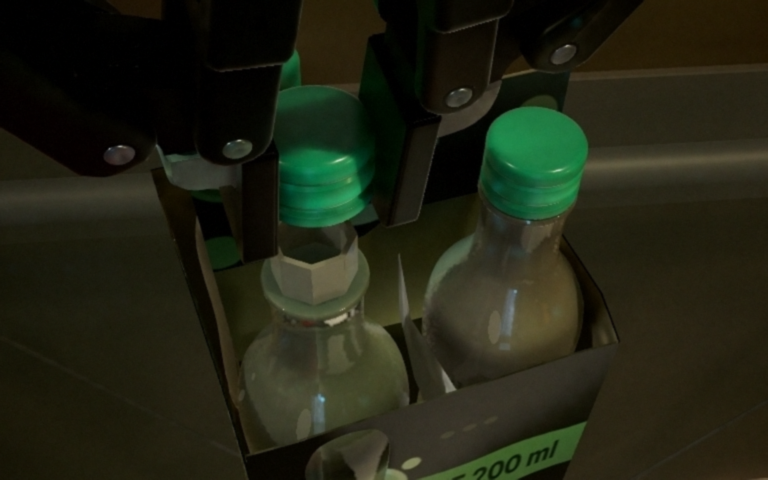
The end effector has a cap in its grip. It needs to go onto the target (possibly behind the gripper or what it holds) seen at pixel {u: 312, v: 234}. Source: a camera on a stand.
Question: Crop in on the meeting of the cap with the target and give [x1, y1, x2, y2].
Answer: [200, 70, 470, 340]
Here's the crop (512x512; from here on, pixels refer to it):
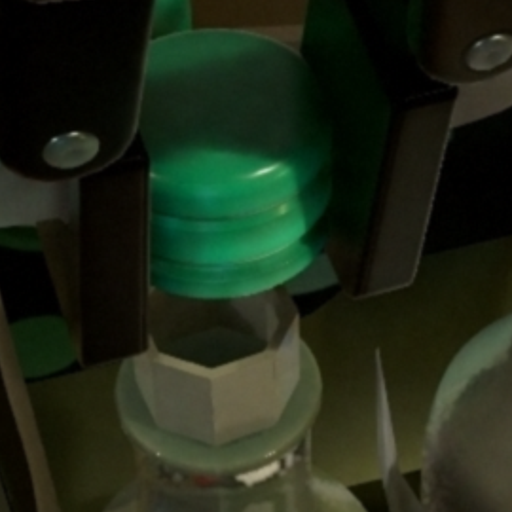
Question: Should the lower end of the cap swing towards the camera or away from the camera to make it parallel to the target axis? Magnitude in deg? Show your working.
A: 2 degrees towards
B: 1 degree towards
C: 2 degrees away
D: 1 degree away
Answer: Lower end at (217, 215)
10 mm back along its center line: (213, 147)
If it were straight, that would be at (214, 149)
The difference has a component of 2.1 px away from the camera
At about 6.67 px/mm, that's 2.1 / 6.67 = 0.3 mm
Its rear end leans asin(0.3 / 10) = 2° that way, so its lower end points towards the camera
=> C
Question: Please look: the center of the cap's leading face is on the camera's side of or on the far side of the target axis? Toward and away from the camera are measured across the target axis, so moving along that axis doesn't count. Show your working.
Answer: Lower end at (217, 215), target at (212, 311)
Gap along the axis ≈ 20.8 mm
Pushed straight on, it lands at (224, 337)
Its miss has a component of 26.2 px towards the camera
Scale that way ≈ 6.42 px/mm
Offset = 26.2 / 6.42 = 4.1 mm
=> camera's side
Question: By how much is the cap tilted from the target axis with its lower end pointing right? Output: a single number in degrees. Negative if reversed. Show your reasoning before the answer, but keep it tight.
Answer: Lower end at (217, 215)
10 mm back along its center line: (213, 147)
If it were straight, that would be at (214, 149)
The difference has a component of 0.9 px left
At about 9.56 px/mm, that's 0.9 / 9.56 = 0.1 mm
Its rear end leans asin(0.1 / 10) = 1° that way, so its lower end points right
=> 1
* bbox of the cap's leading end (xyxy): [100, 136, 334, 301]
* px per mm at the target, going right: 8.4
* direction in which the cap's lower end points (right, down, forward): [-0.01, 0.67, 0.75]
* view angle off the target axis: 41 degrees
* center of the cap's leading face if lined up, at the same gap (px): (205, 189)
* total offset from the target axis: 4.3 mm
